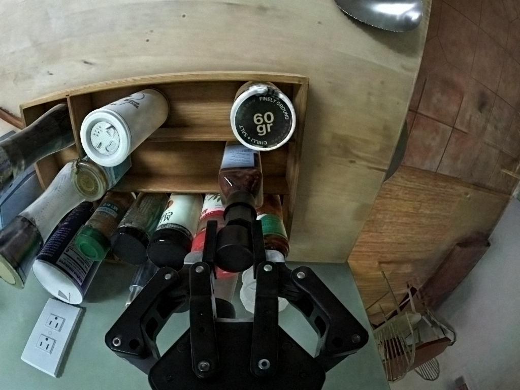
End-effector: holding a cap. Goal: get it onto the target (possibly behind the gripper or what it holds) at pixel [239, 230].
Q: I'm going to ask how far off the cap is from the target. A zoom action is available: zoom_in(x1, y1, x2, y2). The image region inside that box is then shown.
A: zoom_in(190, 200, 290, 300)
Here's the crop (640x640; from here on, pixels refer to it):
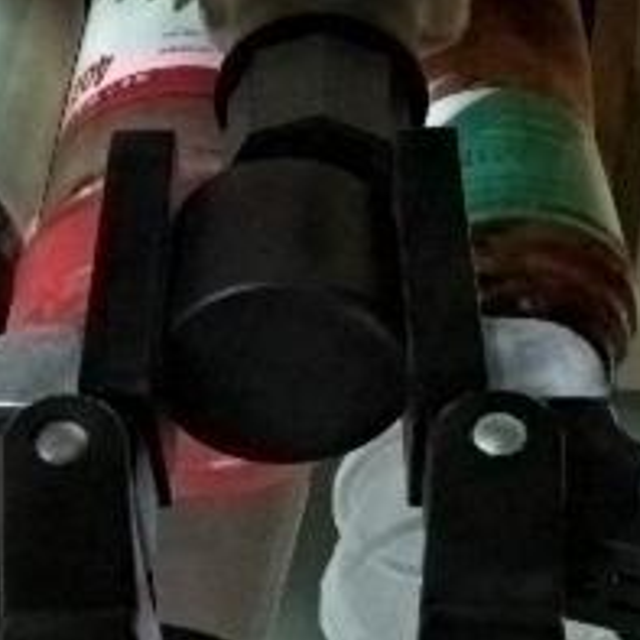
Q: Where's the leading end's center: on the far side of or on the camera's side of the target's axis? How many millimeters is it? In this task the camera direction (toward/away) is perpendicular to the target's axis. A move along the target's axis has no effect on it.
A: far side, 4 mm
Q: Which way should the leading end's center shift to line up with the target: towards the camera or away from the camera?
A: towards
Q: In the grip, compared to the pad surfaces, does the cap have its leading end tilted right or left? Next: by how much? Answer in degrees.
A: 0°
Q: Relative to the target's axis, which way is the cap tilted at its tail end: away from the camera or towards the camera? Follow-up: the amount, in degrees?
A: towards, 1°
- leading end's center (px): (285, 250)
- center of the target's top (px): (315, 191)
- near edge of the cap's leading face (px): (289, 156)
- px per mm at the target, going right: 9.0
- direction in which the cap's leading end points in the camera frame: [-0.08, -0.51, 0.86]
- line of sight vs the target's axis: 40°
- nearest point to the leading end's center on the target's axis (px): (314, 224)
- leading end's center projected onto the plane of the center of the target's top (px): (287, 217)
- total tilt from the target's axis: 2°
